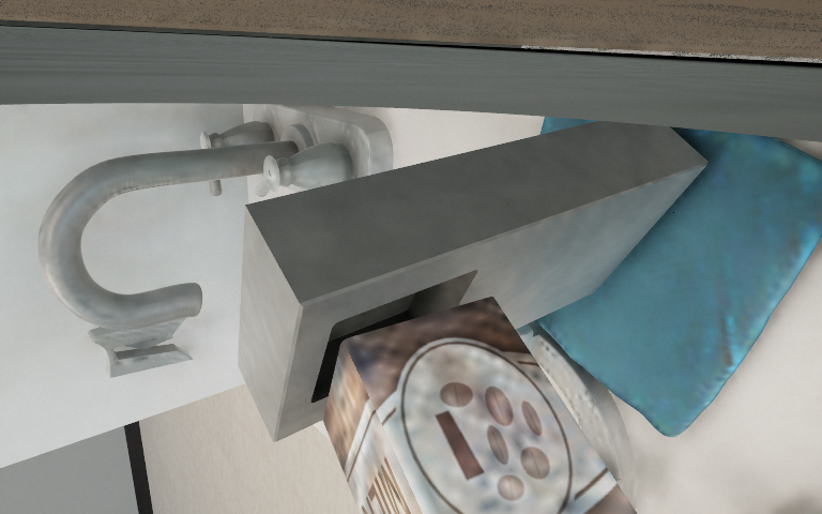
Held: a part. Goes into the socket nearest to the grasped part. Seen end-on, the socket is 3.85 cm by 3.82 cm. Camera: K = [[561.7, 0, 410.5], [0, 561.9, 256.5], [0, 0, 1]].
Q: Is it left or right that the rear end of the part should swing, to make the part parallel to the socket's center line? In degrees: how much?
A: 4 degrees right
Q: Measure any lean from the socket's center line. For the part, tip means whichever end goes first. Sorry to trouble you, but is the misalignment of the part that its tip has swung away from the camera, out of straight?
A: Yes
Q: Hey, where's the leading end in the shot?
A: (405, 361)
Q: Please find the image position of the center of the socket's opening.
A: (391, 338)
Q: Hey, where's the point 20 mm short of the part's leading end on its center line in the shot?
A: (445, 438)
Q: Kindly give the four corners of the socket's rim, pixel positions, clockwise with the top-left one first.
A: (333, 323), (479, 268), (432, 349), (309, 404)
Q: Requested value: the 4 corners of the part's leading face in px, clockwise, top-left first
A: (341, 339), (496, 295), (451, 377), (322, 423)
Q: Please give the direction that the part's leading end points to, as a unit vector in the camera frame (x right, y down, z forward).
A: [-0.43, -0.73, 0.52]
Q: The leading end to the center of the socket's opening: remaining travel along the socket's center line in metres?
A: 0.0065 m
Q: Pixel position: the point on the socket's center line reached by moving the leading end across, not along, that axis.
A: (405, 361)
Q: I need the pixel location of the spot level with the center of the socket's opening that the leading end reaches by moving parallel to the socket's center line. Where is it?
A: (391, 339)
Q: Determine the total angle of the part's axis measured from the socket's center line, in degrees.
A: 7
